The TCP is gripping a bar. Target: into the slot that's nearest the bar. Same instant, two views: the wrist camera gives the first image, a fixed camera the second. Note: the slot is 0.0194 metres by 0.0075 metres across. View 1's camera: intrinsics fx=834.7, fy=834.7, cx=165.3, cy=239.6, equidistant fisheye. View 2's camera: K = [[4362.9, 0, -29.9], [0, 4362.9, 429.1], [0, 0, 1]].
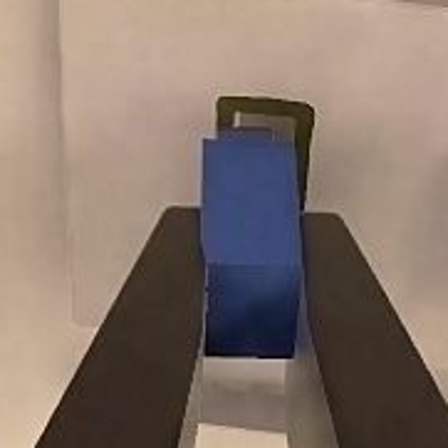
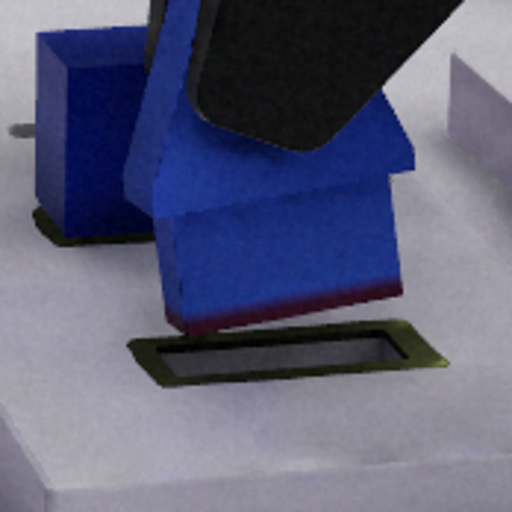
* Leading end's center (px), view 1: (242, 199)
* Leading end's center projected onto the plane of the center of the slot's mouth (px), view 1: (245, 183)

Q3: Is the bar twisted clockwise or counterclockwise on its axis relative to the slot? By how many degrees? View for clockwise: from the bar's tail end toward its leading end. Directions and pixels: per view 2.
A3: Counterclockwise, 3°
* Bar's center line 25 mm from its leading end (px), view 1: (250, 304)
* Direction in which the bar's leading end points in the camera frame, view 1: [0.05, -0.42, 0.90]
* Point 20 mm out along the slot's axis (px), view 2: (287, 111)
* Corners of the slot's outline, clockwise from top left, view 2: (152, 346), (384, 328), (412, 359), (175, 377)

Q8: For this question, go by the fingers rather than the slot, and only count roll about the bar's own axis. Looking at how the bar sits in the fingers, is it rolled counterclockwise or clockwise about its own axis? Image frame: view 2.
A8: Counterclockwise
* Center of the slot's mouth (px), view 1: (259, 187)
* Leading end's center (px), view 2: (283, 308)
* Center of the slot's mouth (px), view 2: (281, 352)
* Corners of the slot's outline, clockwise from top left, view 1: (233, 111), (297, 117), (283, 258), (225, 251)
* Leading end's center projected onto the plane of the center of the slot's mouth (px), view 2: (282, 360)

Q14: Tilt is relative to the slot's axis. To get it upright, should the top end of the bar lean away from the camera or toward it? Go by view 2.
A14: toward

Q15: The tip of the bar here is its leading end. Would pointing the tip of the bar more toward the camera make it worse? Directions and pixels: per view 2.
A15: Yes
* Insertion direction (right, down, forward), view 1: [0.18, -0.51, 0.84]

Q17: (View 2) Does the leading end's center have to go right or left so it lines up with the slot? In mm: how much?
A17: 0 mm
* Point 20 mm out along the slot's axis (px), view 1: (243, 277)
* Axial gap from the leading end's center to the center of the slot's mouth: 4 mm

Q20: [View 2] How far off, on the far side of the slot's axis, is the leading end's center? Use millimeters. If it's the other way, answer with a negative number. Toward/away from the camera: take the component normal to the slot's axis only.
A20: -2

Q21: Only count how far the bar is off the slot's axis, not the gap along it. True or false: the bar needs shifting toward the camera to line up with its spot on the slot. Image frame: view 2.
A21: False
